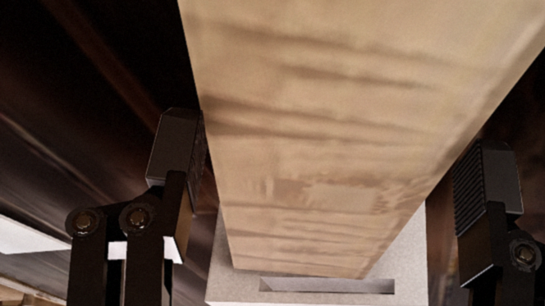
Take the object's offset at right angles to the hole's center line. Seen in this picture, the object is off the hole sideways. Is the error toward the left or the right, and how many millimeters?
Toward the left, 11.7 mm
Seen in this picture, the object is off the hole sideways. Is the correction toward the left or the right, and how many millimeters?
Toward the right, 11.7 mm
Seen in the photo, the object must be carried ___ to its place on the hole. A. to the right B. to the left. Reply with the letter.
A
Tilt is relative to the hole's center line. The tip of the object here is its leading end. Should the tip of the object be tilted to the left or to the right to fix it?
The tip should be tilted to the right.
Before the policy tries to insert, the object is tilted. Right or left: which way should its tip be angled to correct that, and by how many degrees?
Right, 15 degrees
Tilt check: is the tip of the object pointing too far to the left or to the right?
left
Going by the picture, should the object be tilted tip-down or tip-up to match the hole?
tip-down
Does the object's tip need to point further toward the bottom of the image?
Yes
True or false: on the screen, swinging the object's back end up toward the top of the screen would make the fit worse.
False
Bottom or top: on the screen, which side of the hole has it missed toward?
top
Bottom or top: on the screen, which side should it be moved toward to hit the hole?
bottom
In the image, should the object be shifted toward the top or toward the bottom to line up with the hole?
Toward the bottom
